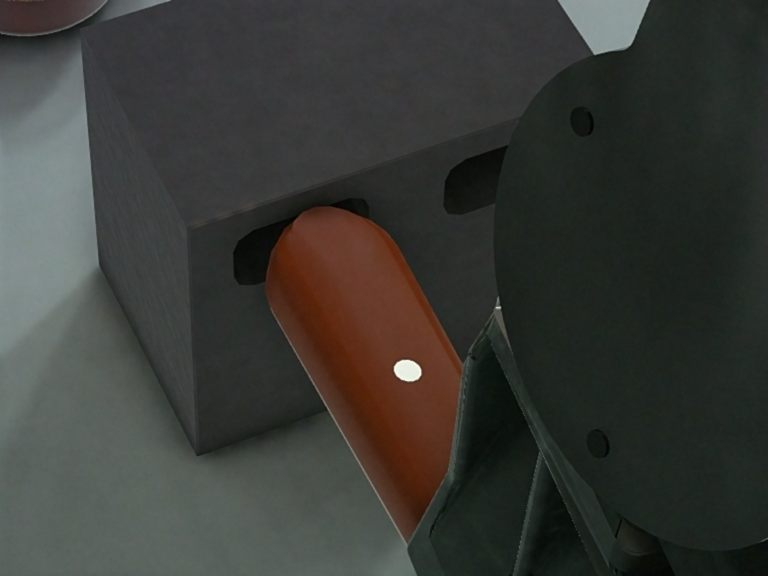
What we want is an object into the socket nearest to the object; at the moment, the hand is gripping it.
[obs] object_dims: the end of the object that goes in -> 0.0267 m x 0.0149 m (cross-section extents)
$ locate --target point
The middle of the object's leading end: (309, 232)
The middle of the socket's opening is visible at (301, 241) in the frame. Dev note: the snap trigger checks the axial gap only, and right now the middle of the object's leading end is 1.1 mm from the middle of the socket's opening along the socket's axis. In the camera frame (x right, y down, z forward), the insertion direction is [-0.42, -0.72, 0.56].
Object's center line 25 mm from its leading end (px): (361, 326)
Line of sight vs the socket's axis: 54.6°
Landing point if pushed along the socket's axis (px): (306, 228)
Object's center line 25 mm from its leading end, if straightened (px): (362, 325)
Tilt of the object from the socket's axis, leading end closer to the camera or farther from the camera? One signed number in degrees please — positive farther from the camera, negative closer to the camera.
-0.6
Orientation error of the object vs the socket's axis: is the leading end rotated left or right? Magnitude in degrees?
0.4° right
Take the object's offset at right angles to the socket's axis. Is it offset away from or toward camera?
Toward
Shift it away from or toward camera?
Away
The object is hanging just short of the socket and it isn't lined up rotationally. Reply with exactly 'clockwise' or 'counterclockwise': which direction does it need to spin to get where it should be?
counterclockwise
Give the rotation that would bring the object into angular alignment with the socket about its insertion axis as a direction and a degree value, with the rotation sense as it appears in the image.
anticlockwise 9.0 deg
